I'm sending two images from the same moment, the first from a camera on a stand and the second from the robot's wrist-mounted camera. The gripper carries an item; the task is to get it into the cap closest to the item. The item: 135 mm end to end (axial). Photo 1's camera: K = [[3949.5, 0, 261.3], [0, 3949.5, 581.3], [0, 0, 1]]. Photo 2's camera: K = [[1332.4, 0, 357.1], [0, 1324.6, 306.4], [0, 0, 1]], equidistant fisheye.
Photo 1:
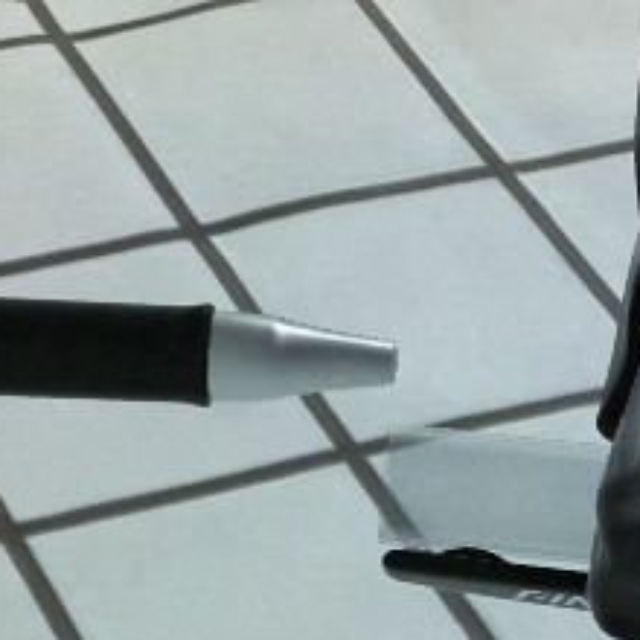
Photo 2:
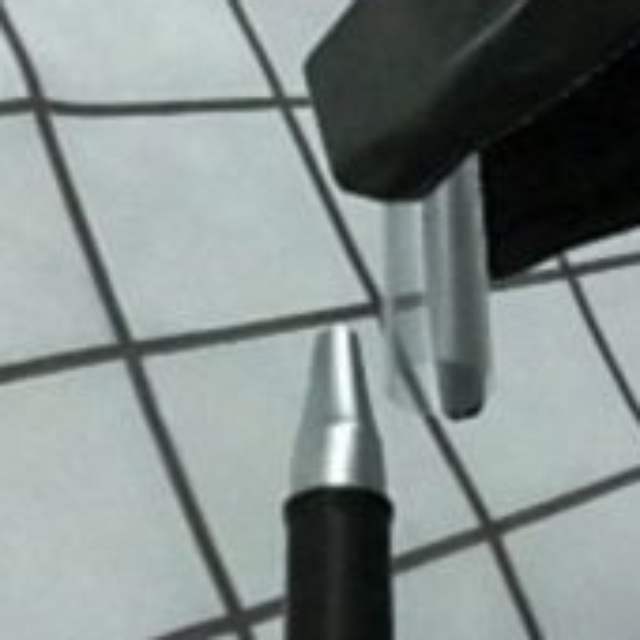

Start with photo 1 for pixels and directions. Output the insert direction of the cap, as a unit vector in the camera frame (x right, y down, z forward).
[0.99, 0.10, -0.08]
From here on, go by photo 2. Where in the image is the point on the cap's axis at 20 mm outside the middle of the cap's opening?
(451, 598)
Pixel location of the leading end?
(337, 335)
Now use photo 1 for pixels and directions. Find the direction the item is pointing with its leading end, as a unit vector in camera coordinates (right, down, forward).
[1.00, 0.05, -0.08]
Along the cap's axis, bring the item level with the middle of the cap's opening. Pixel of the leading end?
(402, 364)
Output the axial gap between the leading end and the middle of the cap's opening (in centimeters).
0.04 cm
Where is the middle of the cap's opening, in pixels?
(385, 483)
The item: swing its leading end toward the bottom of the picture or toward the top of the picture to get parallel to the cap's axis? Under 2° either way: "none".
down
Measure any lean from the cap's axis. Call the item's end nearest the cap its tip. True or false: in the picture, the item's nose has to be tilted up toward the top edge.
False
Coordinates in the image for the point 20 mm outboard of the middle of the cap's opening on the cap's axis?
(139, 460)
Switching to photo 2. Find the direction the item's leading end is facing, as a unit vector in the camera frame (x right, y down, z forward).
[-0.01, -0.85, 0.53]
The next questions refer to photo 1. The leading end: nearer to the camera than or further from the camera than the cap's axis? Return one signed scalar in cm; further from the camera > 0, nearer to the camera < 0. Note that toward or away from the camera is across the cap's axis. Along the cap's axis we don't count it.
0.86
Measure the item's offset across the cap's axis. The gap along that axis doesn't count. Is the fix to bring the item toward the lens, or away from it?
Toward the lens, 8.6 mm.
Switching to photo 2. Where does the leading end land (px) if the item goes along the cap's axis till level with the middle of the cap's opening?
(336, 331)
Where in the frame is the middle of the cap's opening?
(440, 389)
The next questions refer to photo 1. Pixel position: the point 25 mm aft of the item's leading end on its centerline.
(96, 351)
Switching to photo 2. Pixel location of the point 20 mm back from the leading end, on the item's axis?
(338, 563)
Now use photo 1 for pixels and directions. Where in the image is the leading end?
(396, 363)
